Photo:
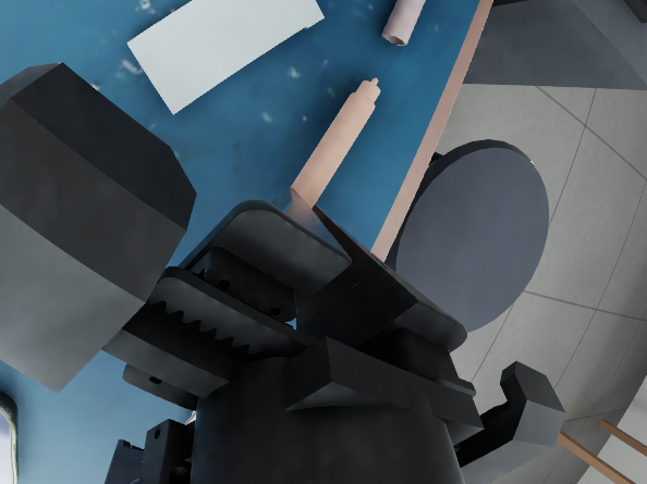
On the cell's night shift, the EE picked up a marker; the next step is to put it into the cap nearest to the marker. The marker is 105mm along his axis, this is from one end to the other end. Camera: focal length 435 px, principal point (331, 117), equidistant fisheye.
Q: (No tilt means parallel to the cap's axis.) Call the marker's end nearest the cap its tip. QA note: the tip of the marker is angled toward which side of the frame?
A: Right
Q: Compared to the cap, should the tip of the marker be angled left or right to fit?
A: Left.
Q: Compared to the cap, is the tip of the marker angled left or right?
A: Right.
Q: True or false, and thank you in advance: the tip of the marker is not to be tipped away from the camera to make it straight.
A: True
